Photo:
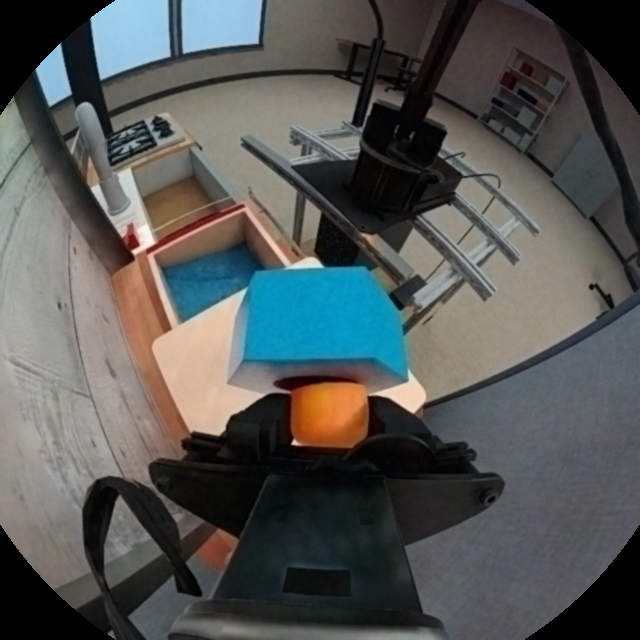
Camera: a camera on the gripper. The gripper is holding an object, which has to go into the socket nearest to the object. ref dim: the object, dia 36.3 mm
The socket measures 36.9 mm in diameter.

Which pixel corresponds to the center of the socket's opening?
(315, 386)
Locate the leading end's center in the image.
(327, 388)
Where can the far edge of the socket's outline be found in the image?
(316, 393)
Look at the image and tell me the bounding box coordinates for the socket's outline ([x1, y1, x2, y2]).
[277, 376, 354, 393]
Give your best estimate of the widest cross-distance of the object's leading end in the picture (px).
73 px
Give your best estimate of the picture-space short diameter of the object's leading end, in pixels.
14 px
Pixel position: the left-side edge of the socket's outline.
(277, 385)
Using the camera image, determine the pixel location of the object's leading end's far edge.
(327, 394)
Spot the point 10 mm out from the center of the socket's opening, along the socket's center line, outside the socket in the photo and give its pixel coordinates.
(315, 406)
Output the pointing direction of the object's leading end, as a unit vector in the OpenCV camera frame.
[-0.06, -0.89, 0.44]
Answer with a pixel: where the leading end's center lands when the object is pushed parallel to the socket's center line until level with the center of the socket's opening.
(327, 384)
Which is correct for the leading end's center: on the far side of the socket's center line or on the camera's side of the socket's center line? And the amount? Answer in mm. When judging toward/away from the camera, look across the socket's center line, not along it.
Can't tell exactly from this view: somewhere between 10 mm to the camera's side and 0 mm. A closer look or another angle would help.
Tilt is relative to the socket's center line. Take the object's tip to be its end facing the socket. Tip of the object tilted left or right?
Left
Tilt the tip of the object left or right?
Right
